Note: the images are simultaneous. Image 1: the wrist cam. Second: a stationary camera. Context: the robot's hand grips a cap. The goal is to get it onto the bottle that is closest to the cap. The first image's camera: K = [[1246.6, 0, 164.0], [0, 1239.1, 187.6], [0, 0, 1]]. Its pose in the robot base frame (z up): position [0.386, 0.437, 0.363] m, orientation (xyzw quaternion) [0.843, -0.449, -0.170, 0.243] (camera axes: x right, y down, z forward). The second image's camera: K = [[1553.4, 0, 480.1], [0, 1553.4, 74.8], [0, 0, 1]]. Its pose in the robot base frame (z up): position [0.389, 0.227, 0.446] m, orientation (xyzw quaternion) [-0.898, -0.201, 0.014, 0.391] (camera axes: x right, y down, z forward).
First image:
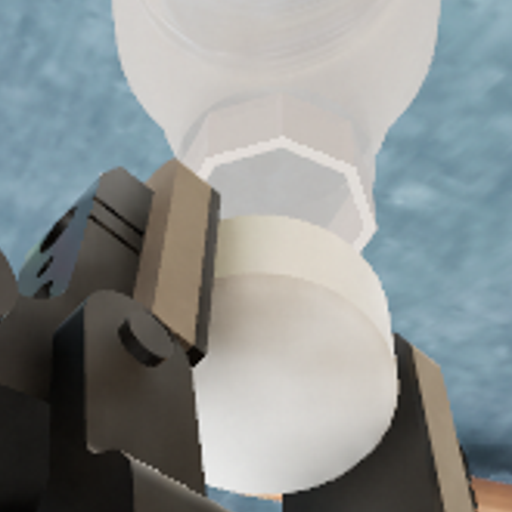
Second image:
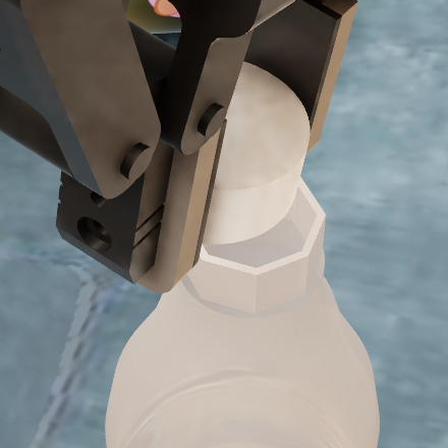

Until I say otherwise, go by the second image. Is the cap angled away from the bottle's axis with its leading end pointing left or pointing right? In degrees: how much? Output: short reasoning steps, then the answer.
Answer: Leading end at (206, 174)
10 mm back along its center line: (214, 132)
If it were straight, that would be at (207, 133)
The difference has a component of 7.5 px right
At about 6.23 px/mm, that's 7.5 / 6.23 = 1.2 mm
Its tail end leans asin(1.2 / 10) = 7° that way, so its leading end points left
So: Left, 7°

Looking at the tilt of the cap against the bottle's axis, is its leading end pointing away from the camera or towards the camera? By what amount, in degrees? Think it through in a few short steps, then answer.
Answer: Leading end at (206, 174)
10 mm back along its center line: (214, 132)
If it were straight, that would be at (207, 133)
The difference has a component of 1.1 px away from the camera
At about 4.5 px/mm, that's 1.1 / 4.5 = 0.2 mm
Its tail end leans asin(0.2 / 10) = 1° that way, so its leading end points towards the camera
So: Towards, 1°

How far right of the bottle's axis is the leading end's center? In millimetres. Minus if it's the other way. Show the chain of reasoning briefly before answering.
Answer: Leading end at (206, 174), bottle at (252, 217)
Gap along the axis ≈ 10.4 mm
Pushed straight on, it lands at (205, 214)
Its miss has a component of 46.8 px left
Scale that way ≈ 5.88 px/mm
Offset = 46.8 / 5.88 = 8.0 mm
So: -8.0
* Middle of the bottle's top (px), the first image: (274, 222)
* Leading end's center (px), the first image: (261, 324)
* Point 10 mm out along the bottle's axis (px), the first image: (274, 271)
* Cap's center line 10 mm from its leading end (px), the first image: (260, 373)
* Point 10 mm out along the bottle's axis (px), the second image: (254, 178)
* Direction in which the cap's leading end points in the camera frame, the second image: [-0.25, 0.72, 0.65]
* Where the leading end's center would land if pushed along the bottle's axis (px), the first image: (261, 271)

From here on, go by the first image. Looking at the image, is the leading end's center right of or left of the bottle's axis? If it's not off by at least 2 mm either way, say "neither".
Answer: neither

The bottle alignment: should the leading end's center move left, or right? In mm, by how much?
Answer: Right, 1.6 mm
